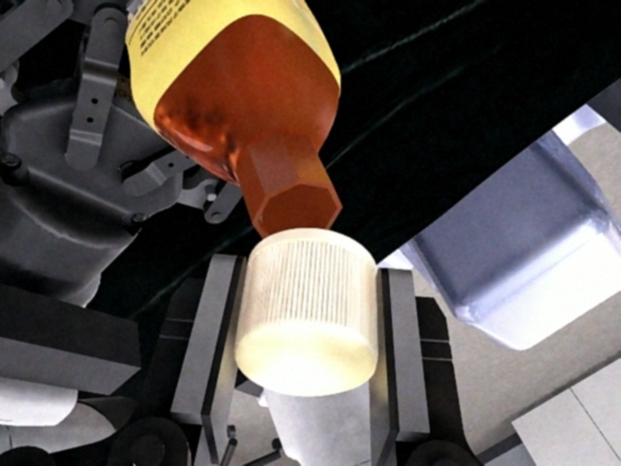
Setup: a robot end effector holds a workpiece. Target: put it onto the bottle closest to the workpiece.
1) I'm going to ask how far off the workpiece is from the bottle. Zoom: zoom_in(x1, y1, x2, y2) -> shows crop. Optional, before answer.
zoom_in(140, 130, 450, 440)
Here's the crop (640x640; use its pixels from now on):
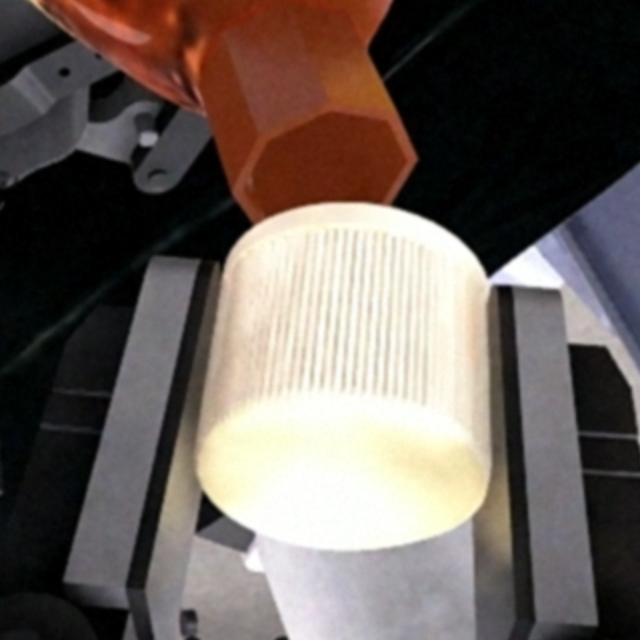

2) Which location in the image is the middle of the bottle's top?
[327, 176]

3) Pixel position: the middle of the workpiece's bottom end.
[357, 290]

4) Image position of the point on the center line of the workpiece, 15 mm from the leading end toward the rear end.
[349, 399]

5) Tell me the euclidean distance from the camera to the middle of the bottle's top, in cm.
13.7 cm

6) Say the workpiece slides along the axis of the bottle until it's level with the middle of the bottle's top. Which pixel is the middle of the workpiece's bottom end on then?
[312, 178]

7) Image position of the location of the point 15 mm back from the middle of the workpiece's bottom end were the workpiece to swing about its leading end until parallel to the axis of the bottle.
[400, 395]

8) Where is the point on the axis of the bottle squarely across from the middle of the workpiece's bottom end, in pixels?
[374, 287]

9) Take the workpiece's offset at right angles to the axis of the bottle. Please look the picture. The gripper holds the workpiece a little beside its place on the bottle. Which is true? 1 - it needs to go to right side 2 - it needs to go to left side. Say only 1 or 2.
1

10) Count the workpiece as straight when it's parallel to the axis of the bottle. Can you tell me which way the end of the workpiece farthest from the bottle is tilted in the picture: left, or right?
Left

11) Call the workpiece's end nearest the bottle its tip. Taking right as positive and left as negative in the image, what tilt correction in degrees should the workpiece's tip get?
-20°

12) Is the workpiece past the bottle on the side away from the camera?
No

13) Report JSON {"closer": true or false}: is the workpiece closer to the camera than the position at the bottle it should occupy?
{"closer": true}

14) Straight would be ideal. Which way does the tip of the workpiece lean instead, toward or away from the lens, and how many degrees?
Away from the lens, 7°

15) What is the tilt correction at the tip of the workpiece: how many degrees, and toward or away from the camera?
7° toward the camera
